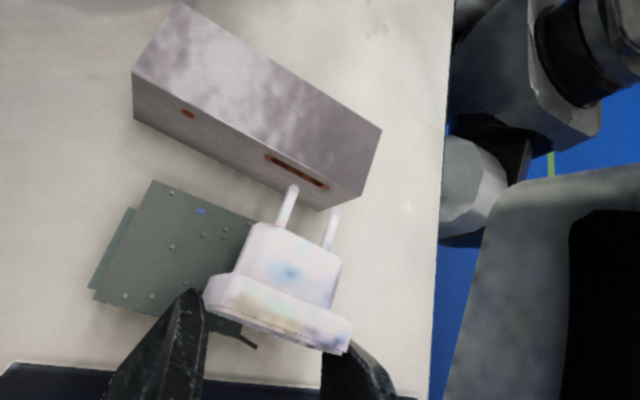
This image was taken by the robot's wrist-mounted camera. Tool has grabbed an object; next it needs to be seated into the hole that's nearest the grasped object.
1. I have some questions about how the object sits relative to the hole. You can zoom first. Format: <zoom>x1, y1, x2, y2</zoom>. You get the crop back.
<zoom>190, 110, 440, 360</zoom>
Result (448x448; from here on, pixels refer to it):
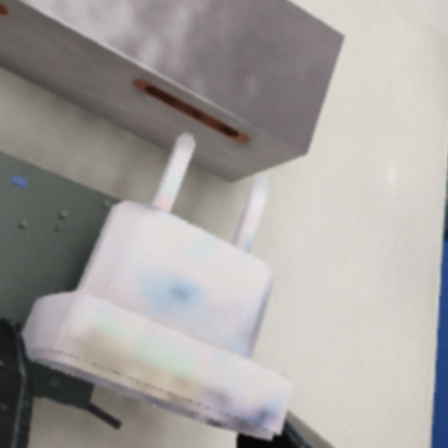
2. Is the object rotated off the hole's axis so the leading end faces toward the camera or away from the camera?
Away
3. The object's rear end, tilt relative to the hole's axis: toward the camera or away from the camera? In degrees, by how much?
3.5 degrees toward
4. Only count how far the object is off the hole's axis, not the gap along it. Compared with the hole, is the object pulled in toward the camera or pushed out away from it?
Pulled in
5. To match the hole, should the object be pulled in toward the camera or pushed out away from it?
Pushed out
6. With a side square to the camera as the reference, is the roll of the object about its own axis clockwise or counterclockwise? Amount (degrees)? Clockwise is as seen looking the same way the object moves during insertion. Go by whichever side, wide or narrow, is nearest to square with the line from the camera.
23.8 degrees clockwise
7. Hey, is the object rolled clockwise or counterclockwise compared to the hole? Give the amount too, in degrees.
3.9 degrees clockwise
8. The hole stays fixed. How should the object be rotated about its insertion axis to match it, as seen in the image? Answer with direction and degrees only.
counterclockwise 3.9 degrees
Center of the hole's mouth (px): (192, 112)
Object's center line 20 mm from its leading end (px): (195, 246)
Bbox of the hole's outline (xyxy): [144, 86, 237, 136]
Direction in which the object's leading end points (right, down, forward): [0.30, -0.86, 0.41]
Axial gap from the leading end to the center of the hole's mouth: 9.3 mm
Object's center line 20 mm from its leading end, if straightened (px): (193, 247)
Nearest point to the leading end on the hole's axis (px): (177, 149)
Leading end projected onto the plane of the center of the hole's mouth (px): (241, 118)
